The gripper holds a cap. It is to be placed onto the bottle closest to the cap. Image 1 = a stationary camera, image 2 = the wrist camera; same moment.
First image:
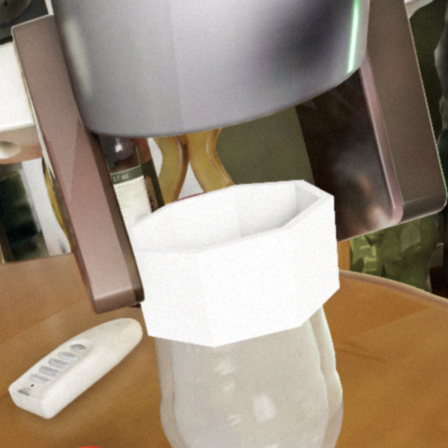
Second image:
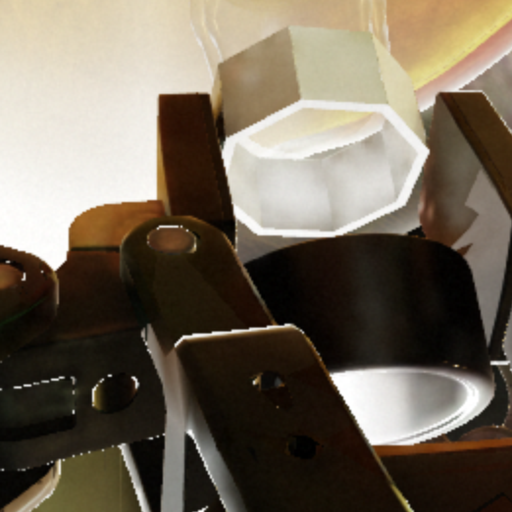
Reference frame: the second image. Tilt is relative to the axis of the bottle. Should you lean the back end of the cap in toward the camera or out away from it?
toward

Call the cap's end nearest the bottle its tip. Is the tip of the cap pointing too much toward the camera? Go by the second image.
Yes

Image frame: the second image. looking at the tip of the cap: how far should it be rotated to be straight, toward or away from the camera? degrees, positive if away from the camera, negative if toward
+9°

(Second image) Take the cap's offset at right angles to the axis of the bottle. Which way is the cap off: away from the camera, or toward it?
away

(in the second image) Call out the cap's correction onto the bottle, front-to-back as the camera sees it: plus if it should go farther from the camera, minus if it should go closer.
-3.5 mm
